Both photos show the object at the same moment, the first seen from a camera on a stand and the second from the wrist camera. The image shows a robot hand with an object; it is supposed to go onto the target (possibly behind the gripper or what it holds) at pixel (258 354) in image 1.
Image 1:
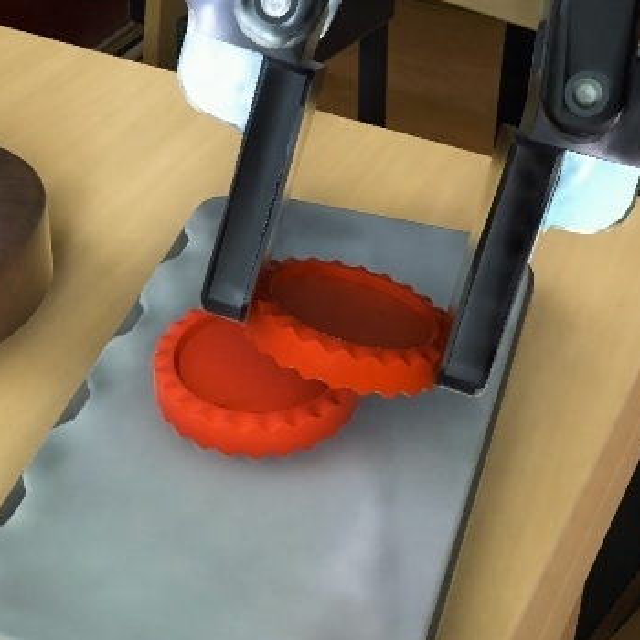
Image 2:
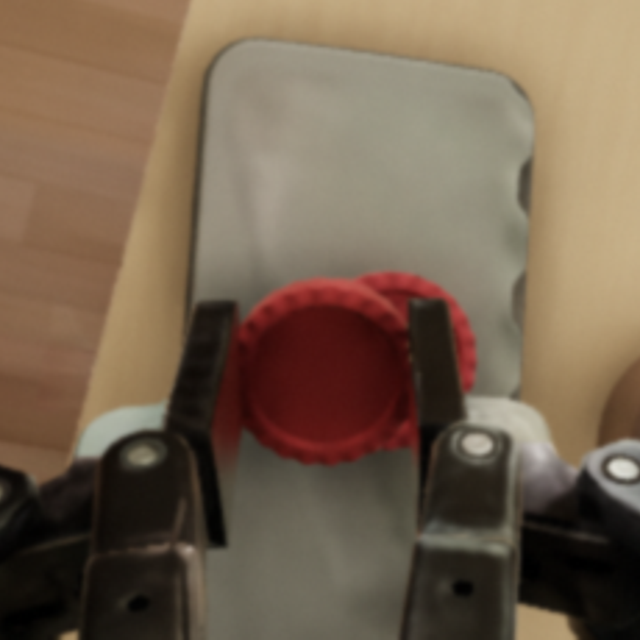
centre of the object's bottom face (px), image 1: (343, 342)
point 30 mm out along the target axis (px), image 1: (258, 190)
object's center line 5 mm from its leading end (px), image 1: (352, 312)
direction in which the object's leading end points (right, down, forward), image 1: [-0.27, 0.90, 0.35]
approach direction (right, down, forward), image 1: [-0.03, 0.83, 0.56]
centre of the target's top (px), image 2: (392, 361)
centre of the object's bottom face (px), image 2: (325, 364)
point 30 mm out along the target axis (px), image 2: (435, 382)
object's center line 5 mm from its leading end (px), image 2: (324, 376)
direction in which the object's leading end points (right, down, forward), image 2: [-0.08, -0.23, 0.97]
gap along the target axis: 5.3 mm
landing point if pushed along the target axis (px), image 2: (320, 361)
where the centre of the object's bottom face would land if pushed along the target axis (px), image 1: (341, 369)

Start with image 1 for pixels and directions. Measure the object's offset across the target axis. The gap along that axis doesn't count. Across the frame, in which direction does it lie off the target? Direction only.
right

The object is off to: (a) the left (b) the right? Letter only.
b

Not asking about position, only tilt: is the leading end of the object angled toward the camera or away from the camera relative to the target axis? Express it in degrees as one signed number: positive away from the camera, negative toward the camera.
-12.8

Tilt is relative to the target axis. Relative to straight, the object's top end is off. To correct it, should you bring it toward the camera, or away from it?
toward

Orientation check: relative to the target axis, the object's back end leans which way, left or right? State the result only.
right

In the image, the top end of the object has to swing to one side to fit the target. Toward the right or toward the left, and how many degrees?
Toward the left, 14.0°

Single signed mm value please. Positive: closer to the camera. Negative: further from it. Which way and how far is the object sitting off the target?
3.3
